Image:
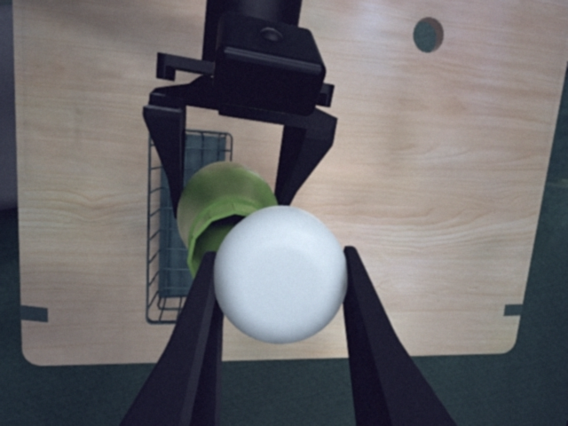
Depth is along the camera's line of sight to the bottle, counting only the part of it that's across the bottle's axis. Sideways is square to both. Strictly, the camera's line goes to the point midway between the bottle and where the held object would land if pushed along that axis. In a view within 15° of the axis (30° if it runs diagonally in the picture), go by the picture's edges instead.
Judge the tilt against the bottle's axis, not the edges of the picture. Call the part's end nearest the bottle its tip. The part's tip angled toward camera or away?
away
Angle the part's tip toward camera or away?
toward
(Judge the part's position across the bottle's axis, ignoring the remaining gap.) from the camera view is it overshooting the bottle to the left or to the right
to the right
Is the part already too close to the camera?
No
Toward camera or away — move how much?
5.8 mm toward the camera.
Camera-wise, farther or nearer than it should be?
Farther
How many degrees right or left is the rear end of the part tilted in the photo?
8° left.
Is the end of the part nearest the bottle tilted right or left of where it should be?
right
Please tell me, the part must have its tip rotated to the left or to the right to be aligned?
To the left.
